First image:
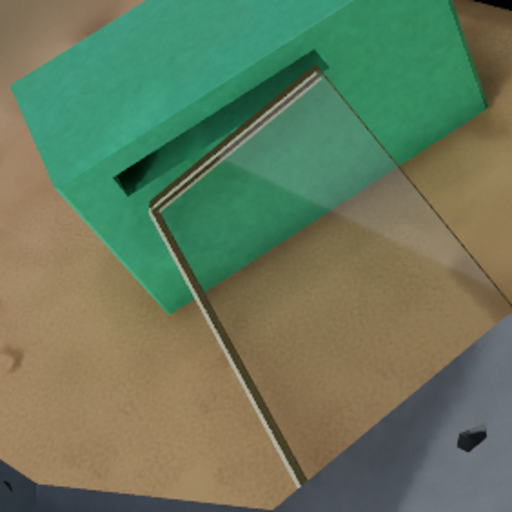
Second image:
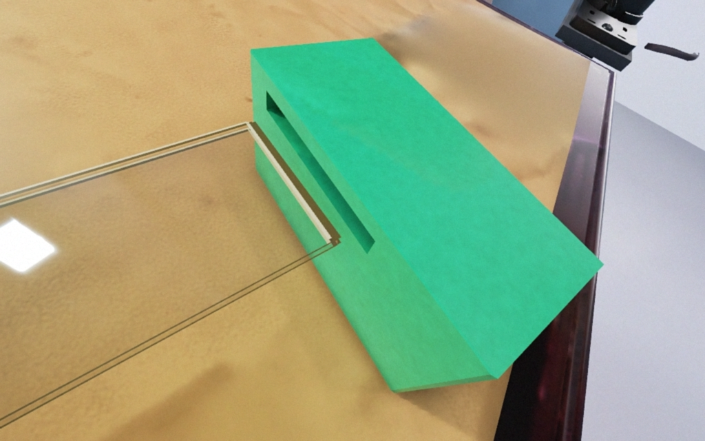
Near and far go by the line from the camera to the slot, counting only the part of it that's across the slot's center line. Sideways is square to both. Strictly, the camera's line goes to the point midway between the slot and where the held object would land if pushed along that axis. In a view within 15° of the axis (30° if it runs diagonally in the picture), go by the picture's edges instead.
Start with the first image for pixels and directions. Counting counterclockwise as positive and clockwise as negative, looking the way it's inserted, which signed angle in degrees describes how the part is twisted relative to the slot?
11°
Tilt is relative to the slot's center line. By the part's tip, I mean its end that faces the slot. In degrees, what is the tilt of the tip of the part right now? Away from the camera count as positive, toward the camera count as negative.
-6°
